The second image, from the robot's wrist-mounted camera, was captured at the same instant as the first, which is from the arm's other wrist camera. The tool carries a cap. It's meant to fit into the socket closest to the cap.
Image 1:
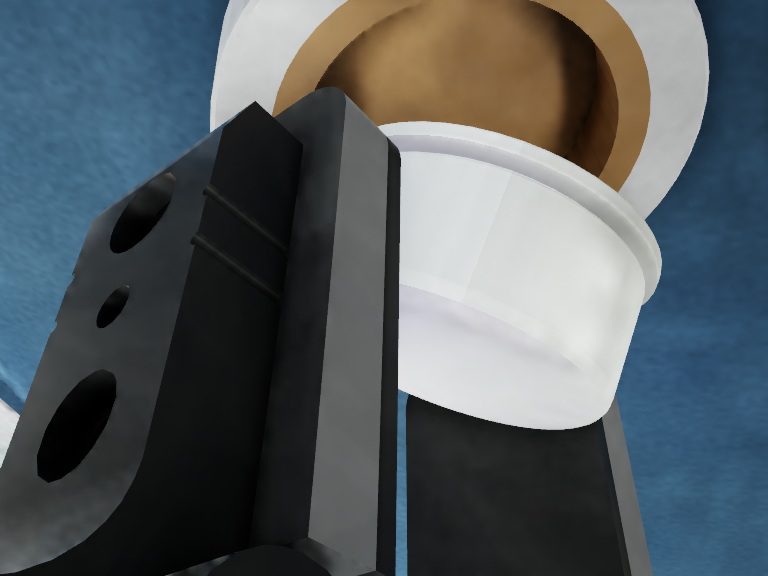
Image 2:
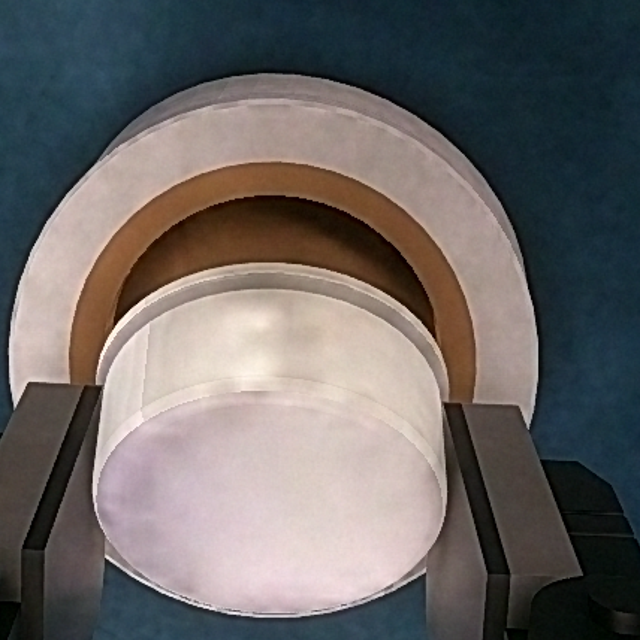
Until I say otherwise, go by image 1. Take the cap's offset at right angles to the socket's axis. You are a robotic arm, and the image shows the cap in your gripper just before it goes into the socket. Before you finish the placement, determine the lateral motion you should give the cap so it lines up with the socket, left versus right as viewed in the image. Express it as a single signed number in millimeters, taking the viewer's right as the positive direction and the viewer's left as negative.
-1 mm
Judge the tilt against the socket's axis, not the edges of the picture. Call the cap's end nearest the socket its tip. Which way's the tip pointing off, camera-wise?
Toward the camera.
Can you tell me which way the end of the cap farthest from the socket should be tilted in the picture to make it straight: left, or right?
Right
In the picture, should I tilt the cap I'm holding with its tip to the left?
Yes
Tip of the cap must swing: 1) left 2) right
1
